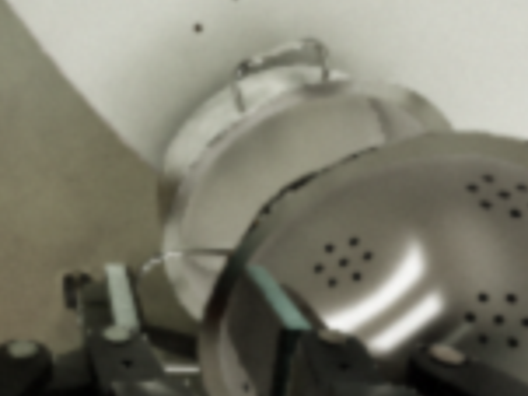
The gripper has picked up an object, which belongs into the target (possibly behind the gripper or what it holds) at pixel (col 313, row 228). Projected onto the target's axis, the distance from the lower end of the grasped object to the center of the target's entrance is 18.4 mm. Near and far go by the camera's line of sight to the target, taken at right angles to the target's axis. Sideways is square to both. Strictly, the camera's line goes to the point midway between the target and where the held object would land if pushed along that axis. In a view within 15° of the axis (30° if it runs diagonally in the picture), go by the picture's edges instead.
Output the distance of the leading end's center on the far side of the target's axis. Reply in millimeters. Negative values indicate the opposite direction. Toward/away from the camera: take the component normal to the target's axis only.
-4.1

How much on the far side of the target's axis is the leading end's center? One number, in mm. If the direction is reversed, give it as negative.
-4.1
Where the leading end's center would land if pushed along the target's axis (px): (305, 221)
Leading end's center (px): (332, 251)
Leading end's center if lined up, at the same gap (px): (340, 258)
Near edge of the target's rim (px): (233, 140)

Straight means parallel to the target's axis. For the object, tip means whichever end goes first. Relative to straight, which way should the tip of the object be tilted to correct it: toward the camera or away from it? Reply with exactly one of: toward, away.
toward

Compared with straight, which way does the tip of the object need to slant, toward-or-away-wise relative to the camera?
Toward the camera
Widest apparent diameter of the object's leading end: 198 px
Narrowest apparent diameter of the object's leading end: 154 px
